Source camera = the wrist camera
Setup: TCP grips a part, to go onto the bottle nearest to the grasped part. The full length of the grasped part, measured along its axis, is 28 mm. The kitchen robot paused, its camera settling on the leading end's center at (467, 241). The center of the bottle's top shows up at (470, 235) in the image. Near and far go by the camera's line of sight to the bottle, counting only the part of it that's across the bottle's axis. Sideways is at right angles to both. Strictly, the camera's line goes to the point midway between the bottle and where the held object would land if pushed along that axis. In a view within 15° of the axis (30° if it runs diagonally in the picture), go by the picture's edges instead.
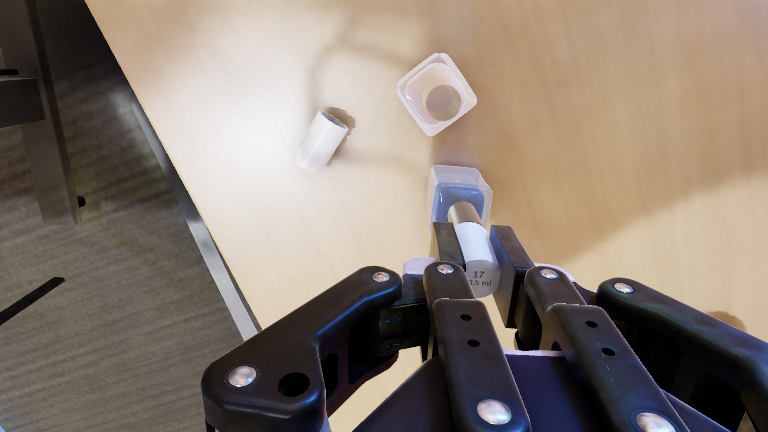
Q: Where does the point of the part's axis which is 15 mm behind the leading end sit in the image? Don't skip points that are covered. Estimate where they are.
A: (472, 260)

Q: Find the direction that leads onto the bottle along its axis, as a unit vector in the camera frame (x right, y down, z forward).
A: [0.03, -0.34, 0.94]

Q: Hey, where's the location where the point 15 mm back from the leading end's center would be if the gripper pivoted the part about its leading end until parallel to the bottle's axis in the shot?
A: (473, 257)

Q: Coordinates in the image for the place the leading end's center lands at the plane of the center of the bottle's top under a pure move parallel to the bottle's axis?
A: (465, 237)

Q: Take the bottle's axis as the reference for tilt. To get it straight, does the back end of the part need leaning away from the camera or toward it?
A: Toward the camera

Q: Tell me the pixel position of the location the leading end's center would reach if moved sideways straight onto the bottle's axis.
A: (471, 239)

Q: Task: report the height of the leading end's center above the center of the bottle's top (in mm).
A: 3.4

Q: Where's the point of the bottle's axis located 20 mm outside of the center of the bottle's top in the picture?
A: (478, 257)

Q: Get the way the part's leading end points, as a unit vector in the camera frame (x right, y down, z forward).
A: [0.04, -0.42, 0.91]
